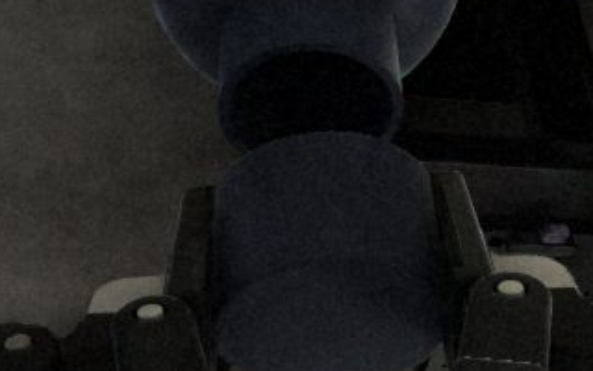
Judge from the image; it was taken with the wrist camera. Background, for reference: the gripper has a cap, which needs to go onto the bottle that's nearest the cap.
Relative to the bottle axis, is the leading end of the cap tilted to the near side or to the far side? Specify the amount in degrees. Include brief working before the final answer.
If it were straight, the cap would be seen about 51° from end-on
It's seen about 52° from end-on
Its tail end leans 52 - 51 = 1° to the far side, so its leading end points to the near side
Answer: 1 deg to the near side
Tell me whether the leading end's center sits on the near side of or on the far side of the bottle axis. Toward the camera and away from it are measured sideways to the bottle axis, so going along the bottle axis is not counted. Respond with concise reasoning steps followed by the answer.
Leading end at [323, 204], bottle at [310, 112]
Gap along the axis ≈ 17.8 mm
Pushed straight on, it lands at [320, 135]
Its miss has a component of 23.3 px to the far side
Scale that way ≈ 3.49 px/mm
Offset = 23.3 / 3.49 = 6.7 mm
Answer: far side
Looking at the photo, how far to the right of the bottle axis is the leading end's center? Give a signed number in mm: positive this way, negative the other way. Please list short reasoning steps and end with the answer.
Leading end at [323, 204], bottle at [310, 112]
Gap along the axis ≈ 17.8 mm
Pushed straight on, it lands at [320, 135]
Its miss has a component of 8.2 px right
Scale that way ≈ 5.04 px/mm
Offset = 8.2 / 5.04 = 1.6 mm
Answer: 1.6
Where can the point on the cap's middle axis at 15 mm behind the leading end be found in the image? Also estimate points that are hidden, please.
[327, 269]
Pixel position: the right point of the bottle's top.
[404, 108]
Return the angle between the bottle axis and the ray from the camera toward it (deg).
46
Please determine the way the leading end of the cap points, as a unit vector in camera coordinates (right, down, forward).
[-0.05, -0.77, 0.63]
